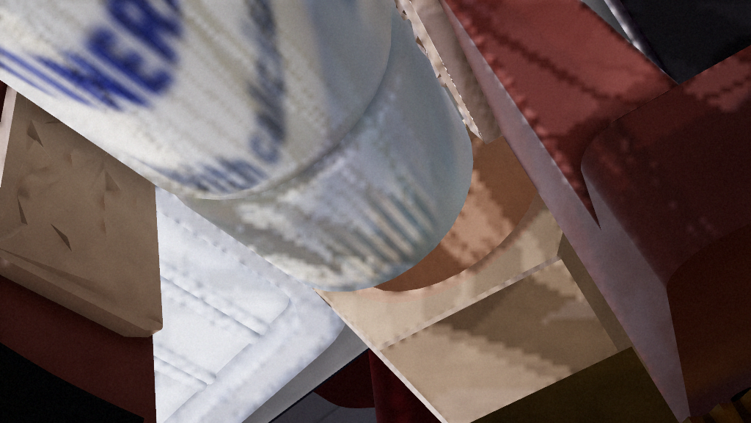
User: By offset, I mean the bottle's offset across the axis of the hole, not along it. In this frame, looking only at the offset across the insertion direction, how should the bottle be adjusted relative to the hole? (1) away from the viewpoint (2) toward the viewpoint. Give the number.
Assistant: 1
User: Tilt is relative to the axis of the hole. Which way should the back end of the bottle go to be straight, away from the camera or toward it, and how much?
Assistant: Away from the camera, 23 degrees.
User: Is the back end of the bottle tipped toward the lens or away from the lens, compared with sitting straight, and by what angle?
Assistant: Toward the lens, 23°
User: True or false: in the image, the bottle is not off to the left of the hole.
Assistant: False
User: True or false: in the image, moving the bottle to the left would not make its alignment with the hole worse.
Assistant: False
